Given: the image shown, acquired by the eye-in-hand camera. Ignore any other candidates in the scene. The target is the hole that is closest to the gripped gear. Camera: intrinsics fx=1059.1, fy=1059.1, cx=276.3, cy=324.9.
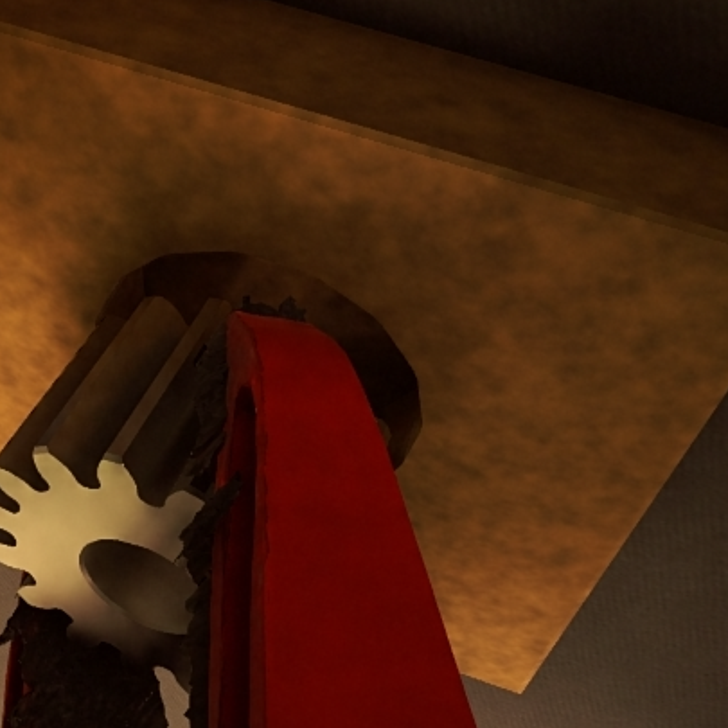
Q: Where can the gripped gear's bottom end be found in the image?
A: (234, 426)
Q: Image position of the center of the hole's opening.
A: (253, 385)
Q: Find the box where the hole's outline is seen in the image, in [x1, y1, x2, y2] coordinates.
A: [95, 252, 421, 496]
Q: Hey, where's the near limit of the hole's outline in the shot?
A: (303, 271)
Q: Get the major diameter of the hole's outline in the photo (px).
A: 340 px
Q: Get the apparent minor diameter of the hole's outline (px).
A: 219 px
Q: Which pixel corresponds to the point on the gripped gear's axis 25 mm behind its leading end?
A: (144, 586)
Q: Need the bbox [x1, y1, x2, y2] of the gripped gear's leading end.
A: [86, 293, 396, 538]
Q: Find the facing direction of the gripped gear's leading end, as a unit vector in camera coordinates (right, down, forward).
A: [0.36, -0.63, 0.69]
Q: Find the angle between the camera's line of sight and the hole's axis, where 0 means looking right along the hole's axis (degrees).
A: 50°
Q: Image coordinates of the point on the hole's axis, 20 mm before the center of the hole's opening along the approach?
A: (198, 511)
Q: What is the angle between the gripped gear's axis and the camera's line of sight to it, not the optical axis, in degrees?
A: 52°
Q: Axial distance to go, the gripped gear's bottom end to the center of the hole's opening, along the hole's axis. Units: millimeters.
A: 4.4 mm
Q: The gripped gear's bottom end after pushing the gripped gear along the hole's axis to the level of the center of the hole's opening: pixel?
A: (246, 401)
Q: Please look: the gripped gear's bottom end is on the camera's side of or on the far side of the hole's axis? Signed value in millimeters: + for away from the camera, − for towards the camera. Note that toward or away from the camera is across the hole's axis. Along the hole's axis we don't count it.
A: +3.5
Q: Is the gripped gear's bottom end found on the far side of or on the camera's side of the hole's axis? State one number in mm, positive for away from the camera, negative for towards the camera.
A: +3.5
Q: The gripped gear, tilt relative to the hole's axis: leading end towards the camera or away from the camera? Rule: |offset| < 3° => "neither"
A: neither
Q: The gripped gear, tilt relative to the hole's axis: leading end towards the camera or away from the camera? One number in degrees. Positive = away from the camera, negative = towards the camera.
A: 0
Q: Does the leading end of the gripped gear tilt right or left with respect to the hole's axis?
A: Right
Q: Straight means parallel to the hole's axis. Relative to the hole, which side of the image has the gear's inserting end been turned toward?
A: Right
